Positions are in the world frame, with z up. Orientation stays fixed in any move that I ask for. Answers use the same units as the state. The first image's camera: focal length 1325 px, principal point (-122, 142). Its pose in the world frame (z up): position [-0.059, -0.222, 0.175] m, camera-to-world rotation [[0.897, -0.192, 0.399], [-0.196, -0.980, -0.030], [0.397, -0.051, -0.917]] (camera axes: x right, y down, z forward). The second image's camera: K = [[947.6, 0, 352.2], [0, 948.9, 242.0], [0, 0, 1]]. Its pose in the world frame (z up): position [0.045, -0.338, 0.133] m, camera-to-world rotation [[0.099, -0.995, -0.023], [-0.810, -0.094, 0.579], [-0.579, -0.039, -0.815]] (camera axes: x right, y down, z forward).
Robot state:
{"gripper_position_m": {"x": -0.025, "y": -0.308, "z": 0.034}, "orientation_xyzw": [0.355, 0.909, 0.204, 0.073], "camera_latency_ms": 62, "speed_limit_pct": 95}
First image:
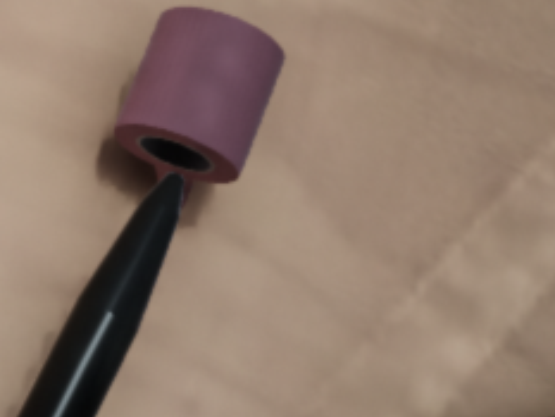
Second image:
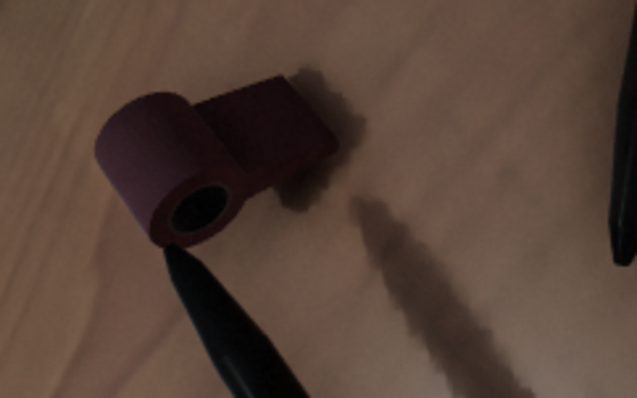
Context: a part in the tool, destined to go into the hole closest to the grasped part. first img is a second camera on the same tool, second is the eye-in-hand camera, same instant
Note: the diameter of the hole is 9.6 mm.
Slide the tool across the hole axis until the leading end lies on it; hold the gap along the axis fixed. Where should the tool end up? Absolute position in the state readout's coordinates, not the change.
{"x": -0.022, "y": -0.310, "z": 0.027}
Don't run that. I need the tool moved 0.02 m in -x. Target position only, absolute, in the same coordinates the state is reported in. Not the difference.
{"x": -0.045, "y": -0.308, "z": 0.034}
